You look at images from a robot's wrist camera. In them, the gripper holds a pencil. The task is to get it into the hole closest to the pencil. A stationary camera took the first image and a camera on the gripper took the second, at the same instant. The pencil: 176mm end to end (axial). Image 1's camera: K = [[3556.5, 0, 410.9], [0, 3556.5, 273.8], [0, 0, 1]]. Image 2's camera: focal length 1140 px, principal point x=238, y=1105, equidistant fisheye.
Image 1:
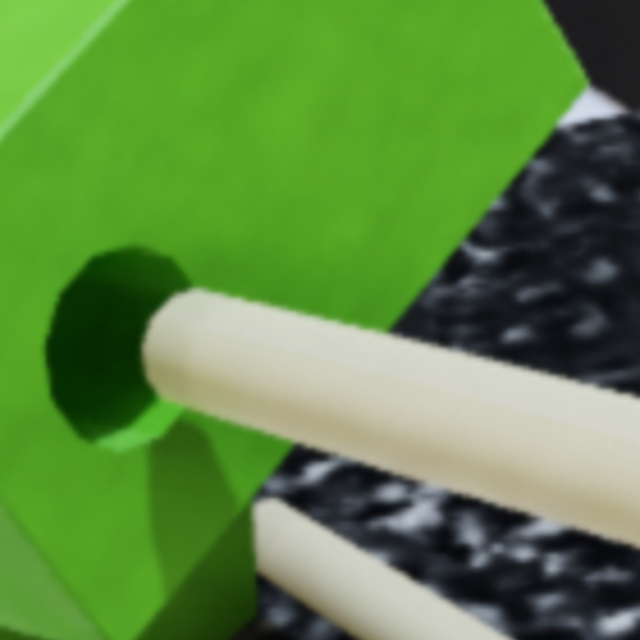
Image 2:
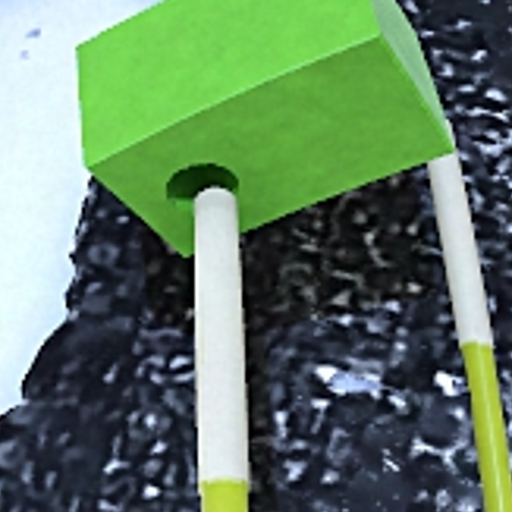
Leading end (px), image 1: x=177, y=344
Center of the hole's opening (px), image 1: x=127, y=347
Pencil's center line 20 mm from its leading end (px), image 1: x=376, y=399
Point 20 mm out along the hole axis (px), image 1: x=340, y=384
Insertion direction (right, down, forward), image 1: [-0.68, -0.09, 0.73]
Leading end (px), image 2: x=215, y=196
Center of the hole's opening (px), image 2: x=202, y=188
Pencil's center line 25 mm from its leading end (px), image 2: x=218, y=299
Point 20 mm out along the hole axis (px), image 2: x=213, y=264
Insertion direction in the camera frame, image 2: [-0.11, -0.99, 0.01]
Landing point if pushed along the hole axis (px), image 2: x=213, y=187
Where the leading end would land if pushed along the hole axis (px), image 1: x=151, y=339
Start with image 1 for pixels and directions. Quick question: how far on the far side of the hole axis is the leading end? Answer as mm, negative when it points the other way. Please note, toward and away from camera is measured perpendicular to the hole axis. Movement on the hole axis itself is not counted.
1.8
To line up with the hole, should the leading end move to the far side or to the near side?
Near side
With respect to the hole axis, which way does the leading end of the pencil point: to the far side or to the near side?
Far side
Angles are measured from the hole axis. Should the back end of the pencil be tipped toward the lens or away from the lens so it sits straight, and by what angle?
Away from the lens, 3°
